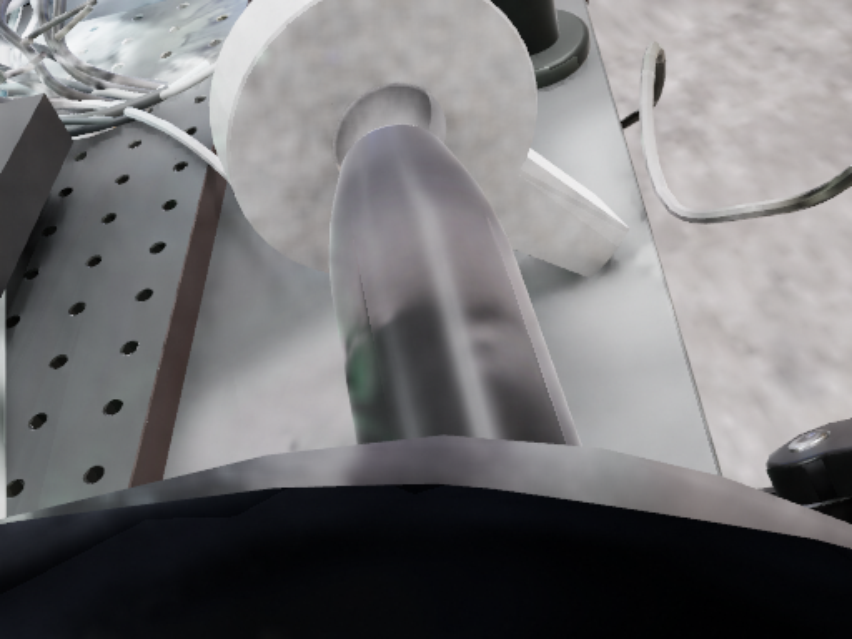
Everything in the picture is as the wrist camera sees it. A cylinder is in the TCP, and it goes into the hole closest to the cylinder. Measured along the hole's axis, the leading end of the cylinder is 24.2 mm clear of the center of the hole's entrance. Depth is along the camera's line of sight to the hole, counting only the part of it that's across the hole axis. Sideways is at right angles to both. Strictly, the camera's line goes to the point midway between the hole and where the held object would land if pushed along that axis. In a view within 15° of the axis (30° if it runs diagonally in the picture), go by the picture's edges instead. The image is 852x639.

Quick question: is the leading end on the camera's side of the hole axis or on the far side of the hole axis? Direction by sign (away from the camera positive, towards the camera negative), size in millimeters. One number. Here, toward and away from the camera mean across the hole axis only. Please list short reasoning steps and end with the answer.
Leading end at (393, 164), hole at (390, 140)
Gap along the axis ≈ 24.2 mm
Pushed straight in, it lands at (362, 120)
Its miss has a component of 33.0 px towards the camera
Scale that way ≈ 3.37 px/mm
Offset = 33.0 / 3.37 = 9.8 mm
=> -9.8
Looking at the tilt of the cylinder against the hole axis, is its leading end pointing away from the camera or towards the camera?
towards
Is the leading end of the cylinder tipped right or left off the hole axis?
right
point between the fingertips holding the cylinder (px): (506, 577)
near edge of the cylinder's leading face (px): (366, 129)
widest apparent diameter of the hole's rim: 120 px
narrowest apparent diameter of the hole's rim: 102 px
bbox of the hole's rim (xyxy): [332, 83, 446, 193]
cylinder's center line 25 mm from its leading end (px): (412, 237)
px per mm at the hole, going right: 3.9
